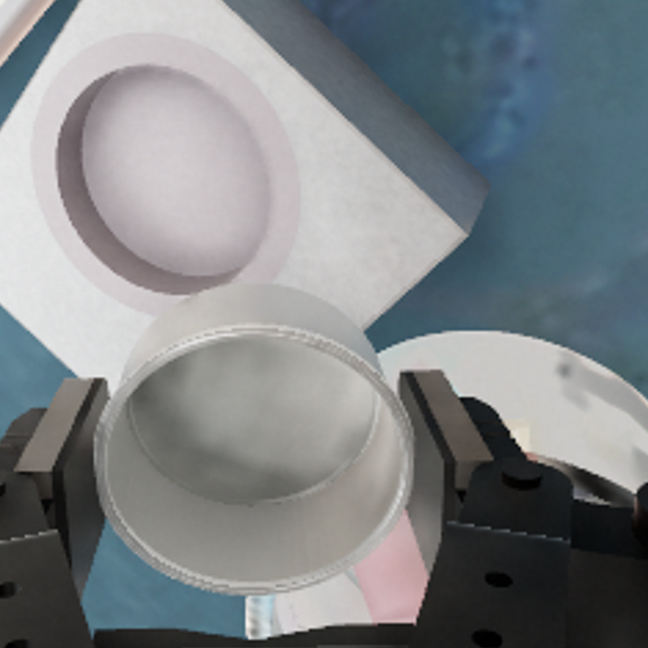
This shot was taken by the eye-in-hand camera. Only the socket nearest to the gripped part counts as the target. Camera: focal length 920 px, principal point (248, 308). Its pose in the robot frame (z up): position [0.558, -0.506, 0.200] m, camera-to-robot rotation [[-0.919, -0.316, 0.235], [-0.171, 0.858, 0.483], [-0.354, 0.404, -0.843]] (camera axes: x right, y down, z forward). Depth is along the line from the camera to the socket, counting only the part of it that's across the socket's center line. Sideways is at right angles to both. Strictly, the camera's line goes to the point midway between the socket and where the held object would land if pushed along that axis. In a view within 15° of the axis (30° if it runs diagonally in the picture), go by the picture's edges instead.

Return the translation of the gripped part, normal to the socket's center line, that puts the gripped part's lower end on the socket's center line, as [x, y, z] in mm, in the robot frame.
[37.8, -18.7, 0.0]
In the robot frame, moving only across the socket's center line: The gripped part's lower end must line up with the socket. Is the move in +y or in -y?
-y
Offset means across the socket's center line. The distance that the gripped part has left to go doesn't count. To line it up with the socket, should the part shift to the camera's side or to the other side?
the other side
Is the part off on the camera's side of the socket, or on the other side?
the camera's side
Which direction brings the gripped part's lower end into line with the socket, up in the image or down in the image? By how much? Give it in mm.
Up, 42.0 mm
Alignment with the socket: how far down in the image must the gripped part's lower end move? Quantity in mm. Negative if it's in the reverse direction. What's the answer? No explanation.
-42.0
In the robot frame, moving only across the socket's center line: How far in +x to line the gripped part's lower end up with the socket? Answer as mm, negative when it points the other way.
37.8
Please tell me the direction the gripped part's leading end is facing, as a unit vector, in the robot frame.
[0.36, 0.07, -0.93]
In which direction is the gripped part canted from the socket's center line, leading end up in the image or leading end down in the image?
Up
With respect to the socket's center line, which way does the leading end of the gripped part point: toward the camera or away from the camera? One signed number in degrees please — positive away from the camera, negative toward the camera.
14.7
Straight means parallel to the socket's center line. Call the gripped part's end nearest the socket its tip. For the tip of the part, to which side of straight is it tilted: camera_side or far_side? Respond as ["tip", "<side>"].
["tip", "far_side"]
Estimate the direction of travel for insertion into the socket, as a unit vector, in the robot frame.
[0.00, 0.00, -1.00]
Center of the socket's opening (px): (159, 185)
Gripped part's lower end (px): (252, 400)
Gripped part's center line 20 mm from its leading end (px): (254, 466)
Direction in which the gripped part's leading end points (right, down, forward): [-0.01, -0.43, 0.90]
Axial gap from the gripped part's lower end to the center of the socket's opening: 34.5 mm
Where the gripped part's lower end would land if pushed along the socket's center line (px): (310, 319)
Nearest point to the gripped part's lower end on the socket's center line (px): (74, 242)
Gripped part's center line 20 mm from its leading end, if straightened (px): (208, 461)
